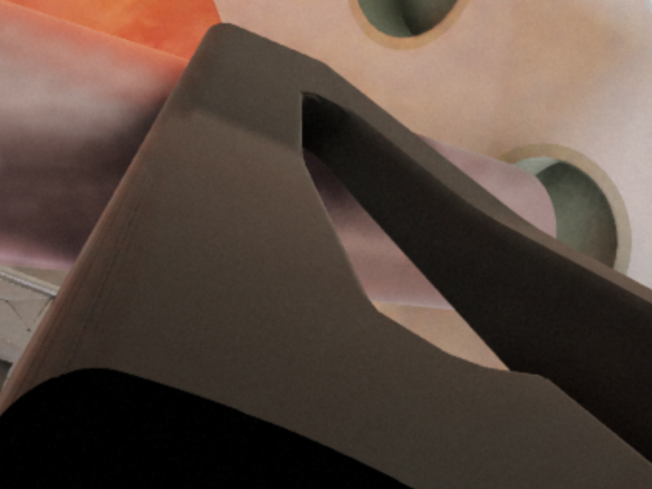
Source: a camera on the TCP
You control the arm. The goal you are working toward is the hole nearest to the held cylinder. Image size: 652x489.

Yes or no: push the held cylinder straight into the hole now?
No. Tilt the held cylinder's tail end 12 degrees toward the bottom of the picture and 9 degrees to the near side, pivoting on its leading end. Move the held cylinder 2.7 mm to the near side. Then push it straight in.

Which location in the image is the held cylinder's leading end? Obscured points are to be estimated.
(494, 237)

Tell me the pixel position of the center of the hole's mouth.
(540, 237)

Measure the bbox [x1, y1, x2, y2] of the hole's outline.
[471, 157, 617, 319]

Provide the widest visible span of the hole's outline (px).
162 px

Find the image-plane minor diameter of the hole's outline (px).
144 px

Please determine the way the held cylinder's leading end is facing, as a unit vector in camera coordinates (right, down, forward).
[0.68, 0.19, 0.70]

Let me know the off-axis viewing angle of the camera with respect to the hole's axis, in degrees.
27 degrees

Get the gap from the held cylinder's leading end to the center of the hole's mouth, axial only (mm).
9.6 mm

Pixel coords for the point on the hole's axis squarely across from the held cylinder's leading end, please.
(510, 241)

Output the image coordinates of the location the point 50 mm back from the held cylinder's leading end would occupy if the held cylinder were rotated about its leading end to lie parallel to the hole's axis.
(231, 265)

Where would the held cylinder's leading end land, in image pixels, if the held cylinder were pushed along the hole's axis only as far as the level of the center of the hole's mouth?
(524, 234)
